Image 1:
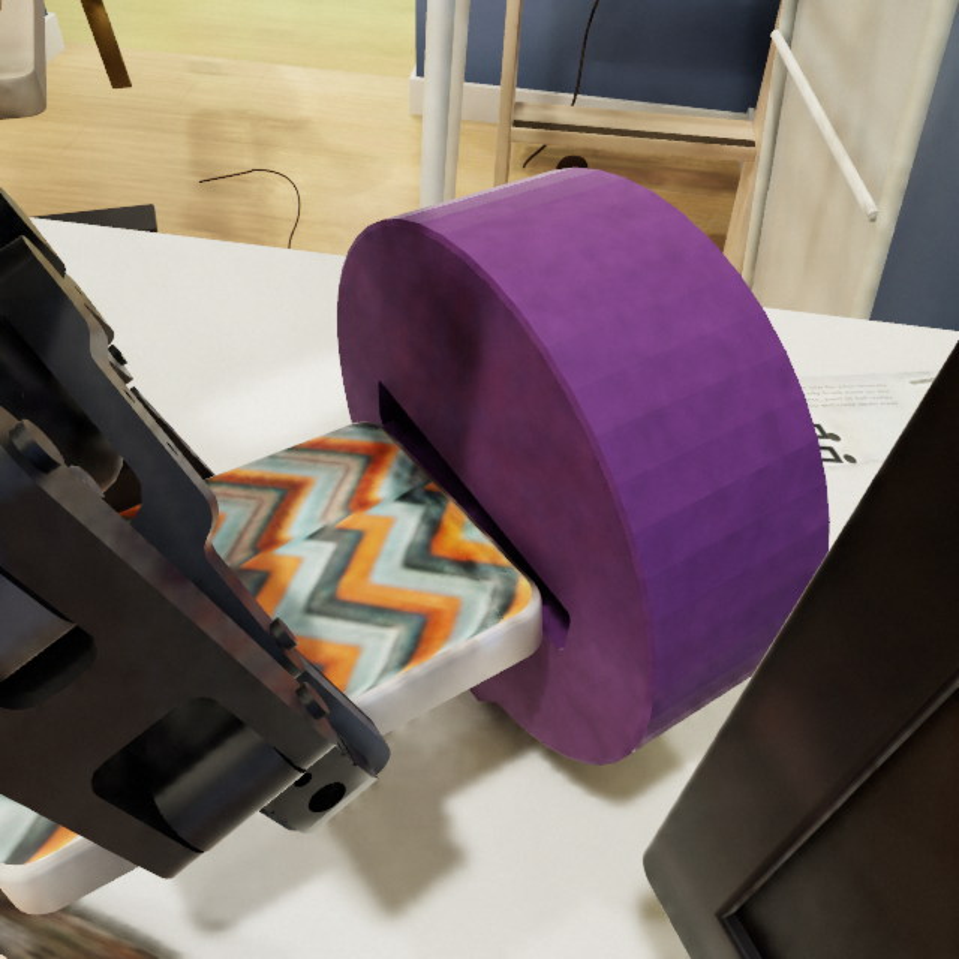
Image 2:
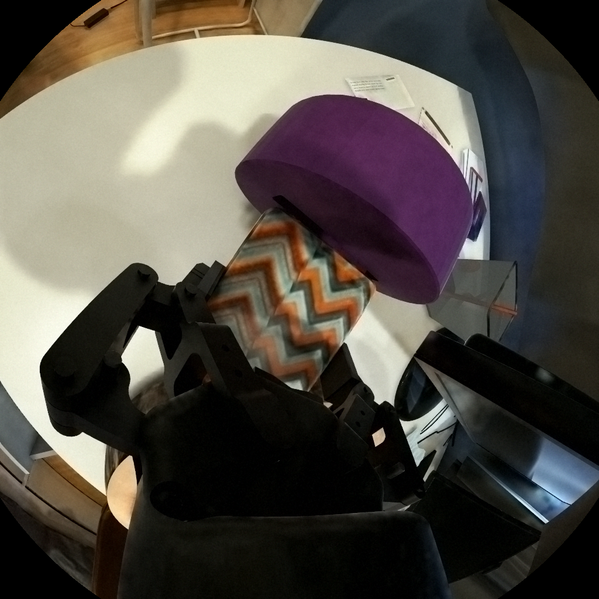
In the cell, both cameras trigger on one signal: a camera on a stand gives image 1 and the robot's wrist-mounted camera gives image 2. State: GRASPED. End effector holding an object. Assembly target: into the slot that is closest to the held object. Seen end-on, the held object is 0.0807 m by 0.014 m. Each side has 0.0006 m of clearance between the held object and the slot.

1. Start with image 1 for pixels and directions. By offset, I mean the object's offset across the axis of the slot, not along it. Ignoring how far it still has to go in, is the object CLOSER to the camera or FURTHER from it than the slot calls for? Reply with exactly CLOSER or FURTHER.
FURTHER

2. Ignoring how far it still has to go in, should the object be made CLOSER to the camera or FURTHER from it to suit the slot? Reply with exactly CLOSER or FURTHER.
CLOSER

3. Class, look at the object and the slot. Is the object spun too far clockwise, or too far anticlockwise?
anticlockwise

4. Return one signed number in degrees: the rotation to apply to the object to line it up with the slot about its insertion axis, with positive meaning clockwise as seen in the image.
11

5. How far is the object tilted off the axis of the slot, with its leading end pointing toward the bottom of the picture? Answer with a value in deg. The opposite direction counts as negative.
0

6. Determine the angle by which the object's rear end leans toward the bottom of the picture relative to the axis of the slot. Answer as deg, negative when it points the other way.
0

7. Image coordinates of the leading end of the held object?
[454, 516]

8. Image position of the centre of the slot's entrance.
[462, 505]

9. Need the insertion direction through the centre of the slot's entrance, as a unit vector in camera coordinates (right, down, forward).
[0.84, -0.37, 0.39]

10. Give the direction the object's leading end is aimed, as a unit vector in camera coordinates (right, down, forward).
[0.85, -0.37, 0.38]

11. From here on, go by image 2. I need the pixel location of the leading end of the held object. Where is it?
[328, 246]

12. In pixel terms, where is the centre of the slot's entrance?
[331, 242]

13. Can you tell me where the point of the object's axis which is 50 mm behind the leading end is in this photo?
[278, 319]

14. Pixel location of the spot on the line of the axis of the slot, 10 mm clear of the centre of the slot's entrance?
[321, 256]

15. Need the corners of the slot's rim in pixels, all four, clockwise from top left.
[270, 197], [281, 194], [379, 282], [364, 277]

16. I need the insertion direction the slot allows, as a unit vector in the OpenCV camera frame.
[0.55, -0.84, 0.00]

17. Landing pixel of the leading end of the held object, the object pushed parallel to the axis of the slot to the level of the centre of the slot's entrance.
[330, 242]

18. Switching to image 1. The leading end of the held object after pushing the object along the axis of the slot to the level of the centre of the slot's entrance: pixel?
[464, 512]
